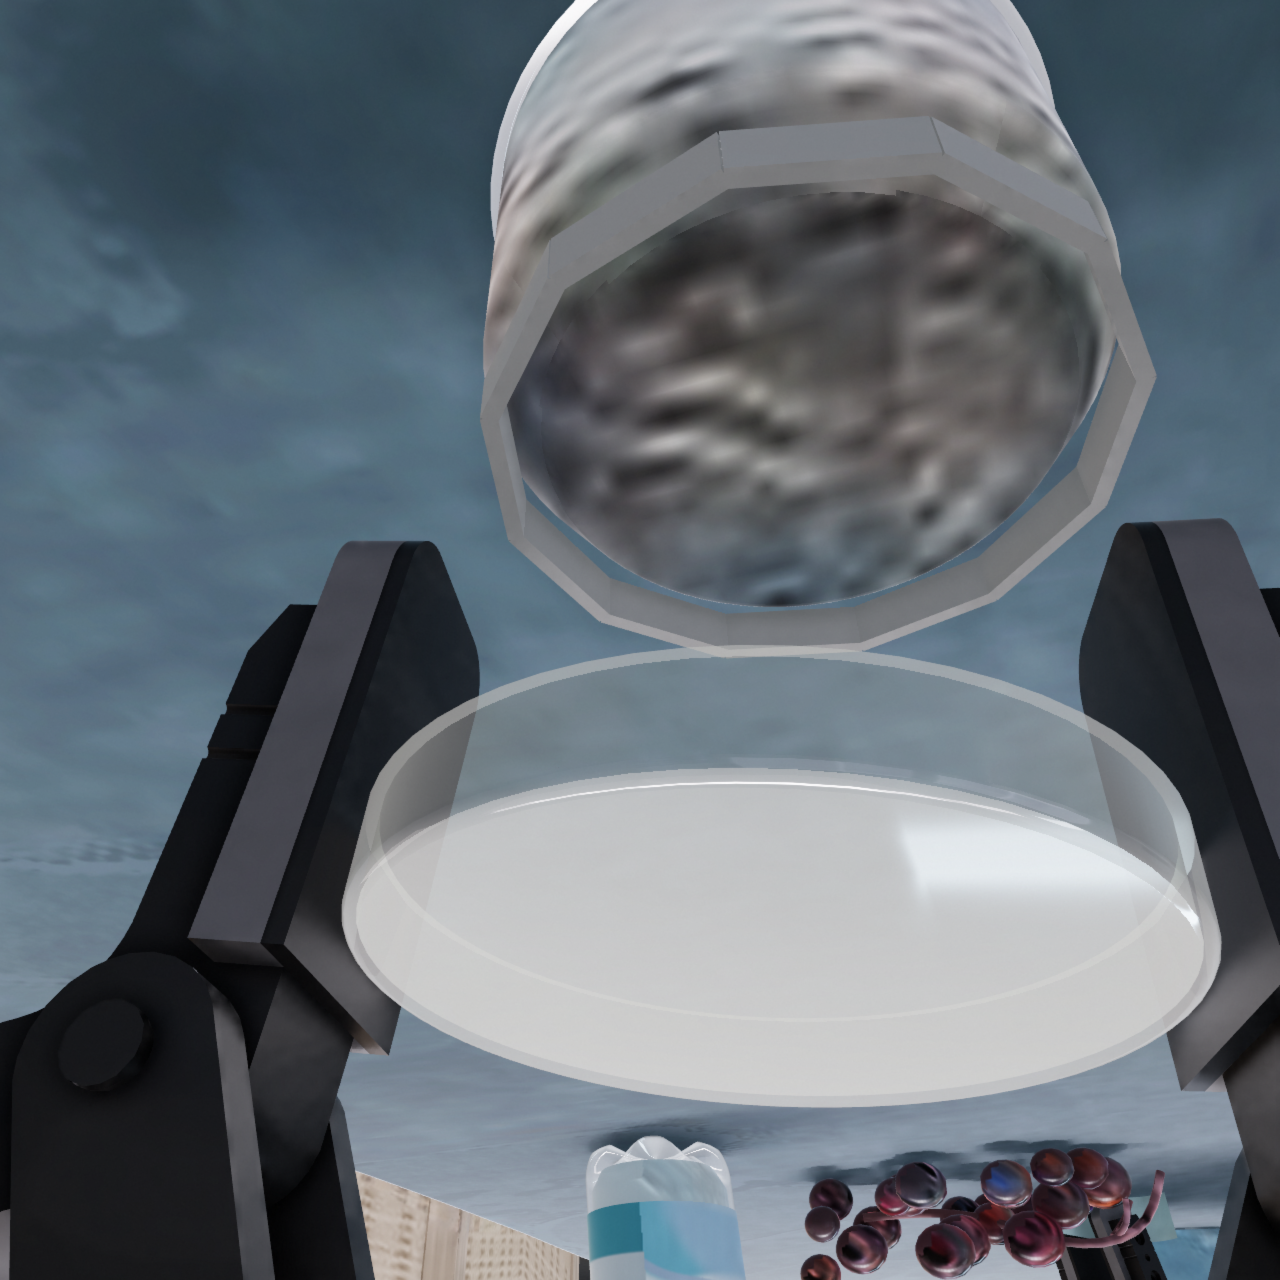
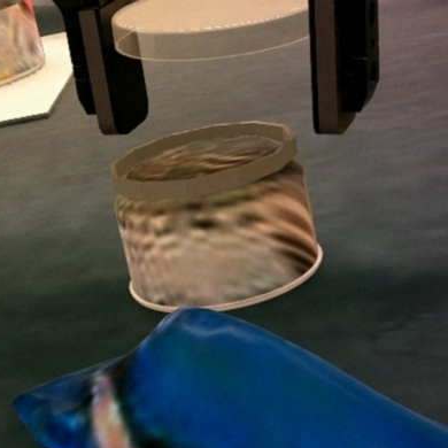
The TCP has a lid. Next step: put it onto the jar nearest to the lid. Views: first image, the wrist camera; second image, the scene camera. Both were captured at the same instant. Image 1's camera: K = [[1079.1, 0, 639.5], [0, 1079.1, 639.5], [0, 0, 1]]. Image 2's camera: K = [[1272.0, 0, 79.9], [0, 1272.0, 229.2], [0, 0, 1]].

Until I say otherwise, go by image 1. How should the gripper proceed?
Tilt the lid's tail end 5 degrees to the right, pivoting on its leading end. Shift the lid 7.6 mm to the right and 13.8 mm nearer to the camera. Then slide it straight on.
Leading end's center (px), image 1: (761, 886)
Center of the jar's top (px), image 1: (808, 464)
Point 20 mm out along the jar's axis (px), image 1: (841, 664)
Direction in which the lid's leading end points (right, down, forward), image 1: [0.08, -0.79, 0.61]
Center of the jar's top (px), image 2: (200, 151)
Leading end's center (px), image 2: (220, 31)
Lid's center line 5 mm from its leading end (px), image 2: (218, 14)
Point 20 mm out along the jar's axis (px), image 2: (186, 81)
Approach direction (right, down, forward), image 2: [0.22, 0.93, 0.30]
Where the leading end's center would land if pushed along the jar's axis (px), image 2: (239, 132)
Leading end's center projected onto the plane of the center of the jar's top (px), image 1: (733, 586)
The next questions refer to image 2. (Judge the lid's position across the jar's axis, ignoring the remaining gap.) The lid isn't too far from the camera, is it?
Yes, it is.
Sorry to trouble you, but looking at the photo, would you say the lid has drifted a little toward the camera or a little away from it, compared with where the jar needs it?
away
